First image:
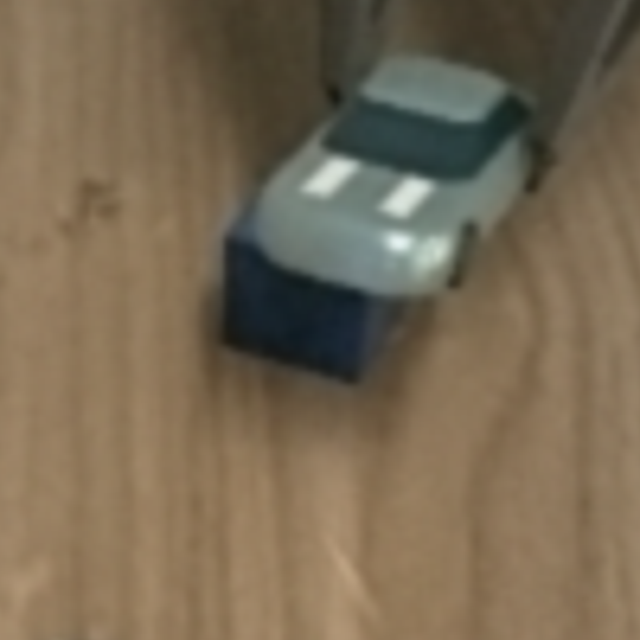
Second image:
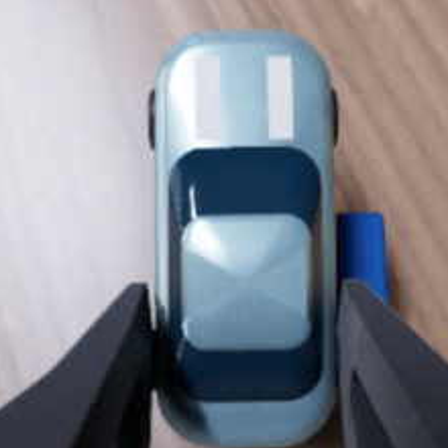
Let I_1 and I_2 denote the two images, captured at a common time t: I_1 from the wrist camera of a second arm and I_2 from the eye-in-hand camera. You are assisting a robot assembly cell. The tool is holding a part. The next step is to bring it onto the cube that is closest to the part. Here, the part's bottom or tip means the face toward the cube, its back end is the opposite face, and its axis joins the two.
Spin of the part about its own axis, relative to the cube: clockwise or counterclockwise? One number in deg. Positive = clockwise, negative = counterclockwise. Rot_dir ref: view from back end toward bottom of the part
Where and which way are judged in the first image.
1
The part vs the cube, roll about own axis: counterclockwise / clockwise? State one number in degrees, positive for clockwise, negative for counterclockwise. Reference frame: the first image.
1
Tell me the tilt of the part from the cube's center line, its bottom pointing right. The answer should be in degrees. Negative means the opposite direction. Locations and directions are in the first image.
-2
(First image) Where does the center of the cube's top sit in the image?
[322, 213]
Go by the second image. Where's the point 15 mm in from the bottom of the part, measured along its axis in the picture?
[245, 237]
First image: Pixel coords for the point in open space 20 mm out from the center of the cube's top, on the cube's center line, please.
[329, 117]
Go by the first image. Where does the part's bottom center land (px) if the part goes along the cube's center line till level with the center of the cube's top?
[401, 256]
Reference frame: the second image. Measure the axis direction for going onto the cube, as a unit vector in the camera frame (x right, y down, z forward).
[0.03, 0.26, 0.96]
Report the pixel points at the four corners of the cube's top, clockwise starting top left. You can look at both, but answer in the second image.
[255, 212], [385, 209], [393, 339], [258, 345]
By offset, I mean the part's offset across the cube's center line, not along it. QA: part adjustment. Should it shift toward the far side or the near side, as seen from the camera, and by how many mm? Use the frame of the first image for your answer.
Far side, 10 mm
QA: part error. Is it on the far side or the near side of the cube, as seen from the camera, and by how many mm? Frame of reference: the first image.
Near side, 10 mm
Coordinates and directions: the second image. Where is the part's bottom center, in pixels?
[243, 239]
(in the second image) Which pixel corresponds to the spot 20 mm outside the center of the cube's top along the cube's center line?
[338, 258]
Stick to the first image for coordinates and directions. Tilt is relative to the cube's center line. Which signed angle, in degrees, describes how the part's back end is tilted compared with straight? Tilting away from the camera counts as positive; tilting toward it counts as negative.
+10°
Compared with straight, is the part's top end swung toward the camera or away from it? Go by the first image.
The top end is swung away from the camera.
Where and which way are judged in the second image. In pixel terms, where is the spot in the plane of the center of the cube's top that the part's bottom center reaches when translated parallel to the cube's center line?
[243, 249]
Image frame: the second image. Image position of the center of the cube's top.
[324, 275]
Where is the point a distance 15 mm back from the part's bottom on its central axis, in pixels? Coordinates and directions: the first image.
[417, 128]
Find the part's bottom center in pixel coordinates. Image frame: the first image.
[405, 210]
